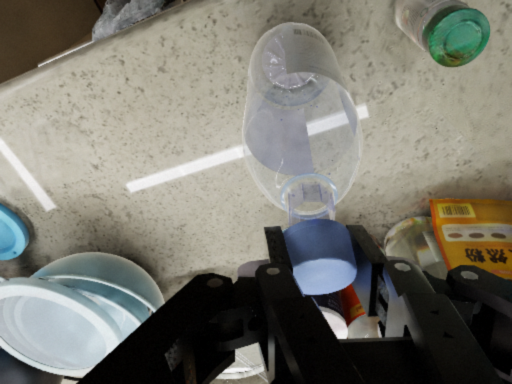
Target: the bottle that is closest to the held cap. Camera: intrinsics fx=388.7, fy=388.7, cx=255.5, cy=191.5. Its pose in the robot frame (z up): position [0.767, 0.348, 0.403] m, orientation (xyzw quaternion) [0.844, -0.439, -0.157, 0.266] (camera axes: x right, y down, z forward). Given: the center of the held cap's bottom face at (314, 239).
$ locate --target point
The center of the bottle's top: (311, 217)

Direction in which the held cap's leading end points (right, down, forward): [-0.03, -0.74, 0.67]
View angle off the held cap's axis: 56 degrees
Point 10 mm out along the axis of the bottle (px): (313, 231)
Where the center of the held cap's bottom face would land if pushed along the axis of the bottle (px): (309, 202)
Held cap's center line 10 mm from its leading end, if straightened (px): (316, 256)

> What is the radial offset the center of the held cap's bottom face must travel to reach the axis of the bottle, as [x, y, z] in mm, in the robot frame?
[-7.1, -7.2, 0.0]

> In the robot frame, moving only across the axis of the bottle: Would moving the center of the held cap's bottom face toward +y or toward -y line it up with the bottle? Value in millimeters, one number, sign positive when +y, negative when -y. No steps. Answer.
-7.2

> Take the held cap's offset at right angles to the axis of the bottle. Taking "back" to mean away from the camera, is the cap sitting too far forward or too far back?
too far forward

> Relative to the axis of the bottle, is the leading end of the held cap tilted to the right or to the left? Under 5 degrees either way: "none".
none

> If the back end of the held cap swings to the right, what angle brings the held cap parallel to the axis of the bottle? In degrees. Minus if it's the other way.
-1

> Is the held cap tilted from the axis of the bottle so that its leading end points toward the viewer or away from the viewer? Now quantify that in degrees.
Toward, 13 degrees

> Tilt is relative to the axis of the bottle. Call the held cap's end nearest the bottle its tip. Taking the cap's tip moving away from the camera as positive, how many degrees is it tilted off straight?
-13°
